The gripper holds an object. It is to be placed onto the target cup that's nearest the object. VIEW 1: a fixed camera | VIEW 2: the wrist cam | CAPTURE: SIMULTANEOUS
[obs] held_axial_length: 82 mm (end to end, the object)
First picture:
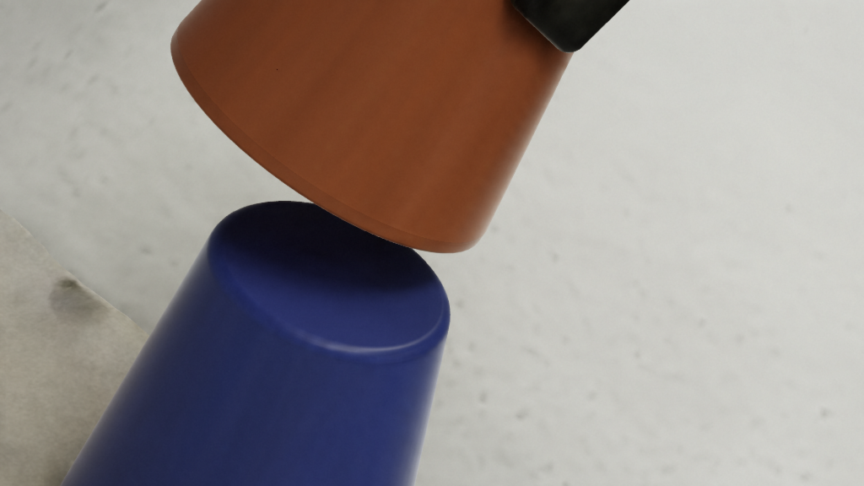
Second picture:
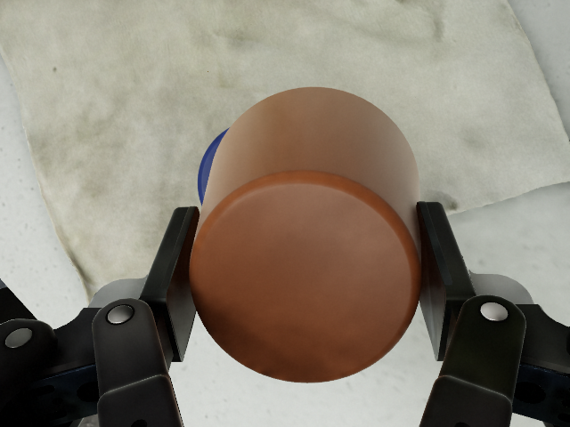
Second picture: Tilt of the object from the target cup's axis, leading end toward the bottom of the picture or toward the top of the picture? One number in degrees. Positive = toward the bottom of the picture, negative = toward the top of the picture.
-17
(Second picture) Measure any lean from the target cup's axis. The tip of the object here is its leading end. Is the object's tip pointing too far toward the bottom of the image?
No
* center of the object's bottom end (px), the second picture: (313, 192)
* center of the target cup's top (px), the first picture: (332, 272)
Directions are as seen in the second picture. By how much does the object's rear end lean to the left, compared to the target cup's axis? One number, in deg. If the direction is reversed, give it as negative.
0
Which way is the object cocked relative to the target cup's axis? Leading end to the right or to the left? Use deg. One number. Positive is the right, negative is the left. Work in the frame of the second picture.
0
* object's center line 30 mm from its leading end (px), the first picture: (403, 25)
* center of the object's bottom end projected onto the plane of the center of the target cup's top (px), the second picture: (314, 193)
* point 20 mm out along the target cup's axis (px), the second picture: (252, 179)
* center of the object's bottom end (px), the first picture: (326, 137)
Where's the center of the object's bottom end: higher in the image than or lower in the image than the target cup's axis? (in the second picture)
lower
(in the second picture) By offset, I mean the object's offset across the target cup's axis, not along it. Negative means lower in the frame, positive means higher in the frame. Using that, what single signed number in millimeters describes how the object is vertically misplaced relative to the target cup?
-4.7 mm
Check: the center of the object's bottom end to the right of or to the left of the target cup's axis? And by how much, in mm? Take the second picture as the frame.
right, 22.6 mm
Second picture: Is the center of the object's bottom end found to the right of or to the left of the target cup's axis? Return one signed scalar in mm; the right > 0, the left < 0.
22.6
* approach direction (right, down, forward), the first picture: [-0.32, 0.79, 0.52]
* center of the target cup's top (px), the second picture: (259, 182)
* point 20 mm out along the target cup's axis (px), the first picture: (362, 196)
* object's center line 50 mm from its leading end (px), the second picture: (308, 238)
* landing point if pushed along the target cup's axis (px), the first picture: (300, 206)
